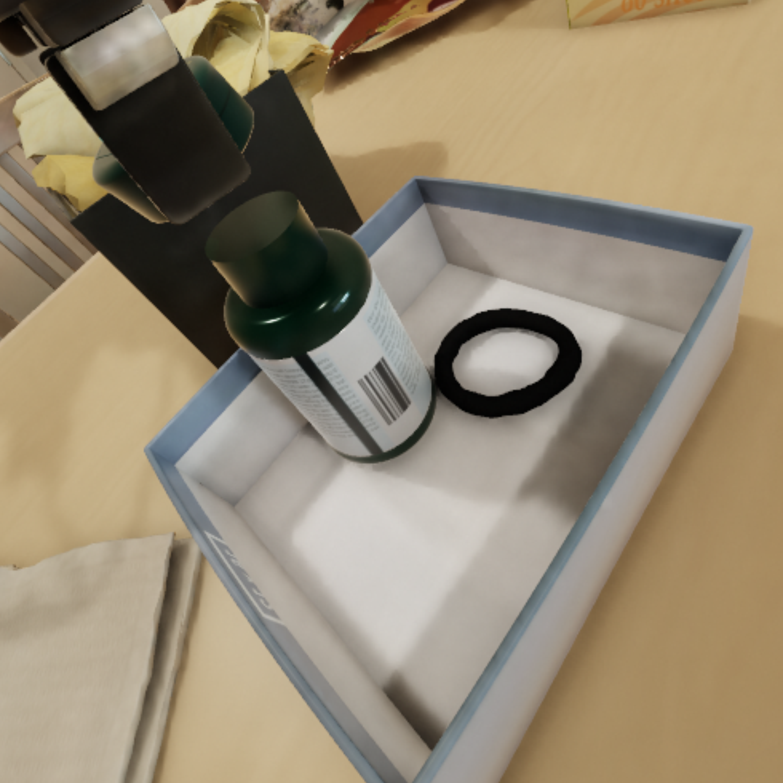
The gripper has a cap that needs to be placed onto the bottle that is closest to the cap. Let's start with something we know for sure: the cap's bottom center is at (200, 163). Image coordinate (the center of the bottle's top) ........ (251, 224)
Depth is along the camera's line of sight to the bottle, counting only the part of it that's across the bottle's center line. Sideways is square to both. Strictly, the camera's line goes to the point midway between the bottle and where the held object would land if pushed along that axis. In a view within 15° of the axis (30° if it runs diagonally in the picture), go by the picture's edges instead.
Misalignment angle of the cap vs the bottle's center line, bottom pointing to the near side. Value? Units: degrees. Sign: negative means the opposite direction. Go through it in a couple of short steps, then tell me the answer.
If it were straight, the cap would be seen about 72° from end-on
It's seen about 71° from end-on
Its top leans 72 - 71 = 1° to the near side, so its bottom points to the far side
Final answer: -1

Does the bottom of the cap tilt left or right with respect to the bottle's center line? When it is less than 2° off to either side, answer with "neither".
right
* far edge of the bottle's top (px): (238, 206)
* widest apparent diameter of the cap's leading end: 151 px
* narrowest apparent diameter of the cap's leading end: 53 px
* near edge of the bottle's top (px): (266, 246)
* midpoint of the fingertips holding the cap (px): (187, 179)
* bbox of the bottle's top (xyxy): [204, 190, 298, 262]
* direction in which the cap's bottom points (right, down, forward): [0.57, 0.50, 0.65]
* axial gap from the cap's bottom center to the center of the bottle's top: 22.4 mm
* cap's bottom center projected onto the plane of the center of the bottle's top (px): (245, 226)
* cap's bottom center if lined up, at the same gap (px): (206, 160)
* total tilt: 14°
